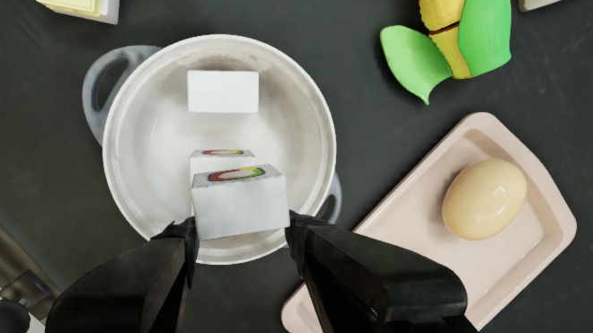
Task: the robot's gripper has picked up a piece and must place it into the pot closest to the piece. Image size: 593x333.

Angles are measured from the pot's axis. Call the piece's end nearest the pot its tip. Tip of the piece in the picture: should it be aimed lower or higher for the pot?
higher
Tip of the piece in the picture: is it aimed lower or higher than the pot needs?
lower
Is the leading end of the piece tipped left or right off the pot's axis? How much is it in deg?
right, 1°
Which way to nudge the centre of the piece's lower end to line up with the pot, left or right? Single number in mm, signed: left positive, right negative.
5
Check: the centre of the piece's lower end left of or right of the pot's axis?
right
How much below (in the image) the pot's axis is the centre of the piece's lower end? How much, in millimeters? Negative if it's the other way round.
14
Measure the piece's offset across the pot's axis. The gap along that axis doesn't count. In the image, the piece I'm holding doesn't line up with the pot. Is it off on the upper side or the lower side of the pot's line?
lower
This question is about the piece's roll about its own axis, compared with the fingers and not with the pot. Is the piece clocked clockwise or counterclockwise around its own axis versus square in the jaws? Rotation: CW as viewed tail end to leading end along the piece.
counterclockwise
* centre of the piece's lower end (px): (235, 188)
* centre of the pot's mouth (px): (224, 159)
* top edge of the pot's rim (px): (222, 37)
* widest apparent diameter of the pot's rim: 227 px
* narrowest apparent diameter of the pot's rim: 223 px
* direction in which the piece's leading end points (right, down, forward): [-0.12, -0.20, 0.97]
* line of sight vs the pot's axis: 10°
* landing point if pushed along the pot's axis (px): (234, 185)
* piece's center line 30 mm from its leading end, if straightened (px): (241, 207)
